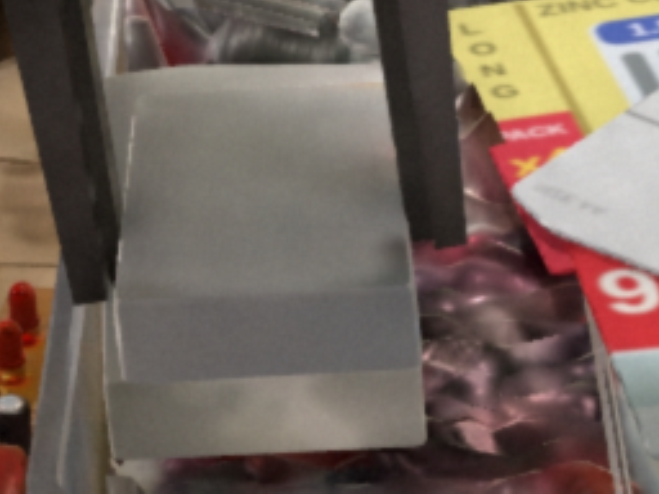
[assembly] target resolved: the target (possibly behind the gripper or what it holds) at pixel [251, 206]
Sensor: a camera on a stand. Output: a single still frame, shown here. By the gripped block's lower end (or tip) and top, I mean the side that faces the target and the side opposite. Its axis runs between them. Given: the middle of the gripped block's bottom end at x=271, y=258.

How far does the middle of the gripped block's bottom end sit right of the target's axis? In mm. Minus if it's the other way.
+2.3
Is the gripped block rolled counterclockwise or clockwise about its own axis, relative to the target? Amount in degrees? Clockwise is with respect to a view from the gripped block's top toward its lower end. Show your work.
Across its lower end, its midline runs from x=131, y=265 to x=410, y=251
Matched to the target, that would run from x=131, y=266 to x=410, y=250
So it's rolled about 1° clockwise
Answer: 1° clockwise
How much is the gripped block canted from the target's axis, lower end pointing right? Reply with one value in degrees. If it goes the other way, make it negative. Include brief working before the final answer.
Lower end at x=271, y=258
10 mm back along its center line: x=267, y=183
If it were straight, that would be at x=268, y=190
The difference has a component of 0.9 px left
At about 7.93 px/mm, that's 0.9 / 7.93 = 0.1 mm
Its top leans asin(0.1 / 10) = 1° that way, so its lower end points right
Answer: +1
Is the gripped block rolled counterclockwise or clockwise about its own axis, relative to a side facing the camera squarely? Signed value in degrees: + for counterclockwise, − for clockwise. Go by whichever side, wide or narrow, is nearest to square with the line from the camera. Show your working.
Across its lower end, its midline runs from x=131, y=265 to x=410, y=251
Square to the camera, that would run from x=131, y=266 to x=410, y=251
So it's rolled about 1° clockwise
Answer: -1
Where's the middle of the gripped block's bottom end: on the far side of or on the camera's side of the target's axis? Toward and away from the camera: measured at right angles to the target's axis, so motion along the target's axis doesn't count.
camera's side
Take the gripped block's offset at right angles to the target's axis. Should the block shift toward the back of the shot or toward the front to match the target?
Toward the back
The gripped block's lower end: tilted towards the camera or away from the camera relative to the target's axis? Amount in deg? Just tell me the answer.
12° towards
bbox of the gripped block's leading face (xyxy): [120, 152, 424, 384]
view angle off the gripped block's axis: 71°
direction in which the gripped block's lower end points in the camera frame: [0.05, 0.96, 0.26]
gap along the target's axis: 9.7 mm
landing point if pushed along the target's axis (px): x=273, y=323
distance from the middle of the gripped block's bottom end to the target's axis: 30.2 mm
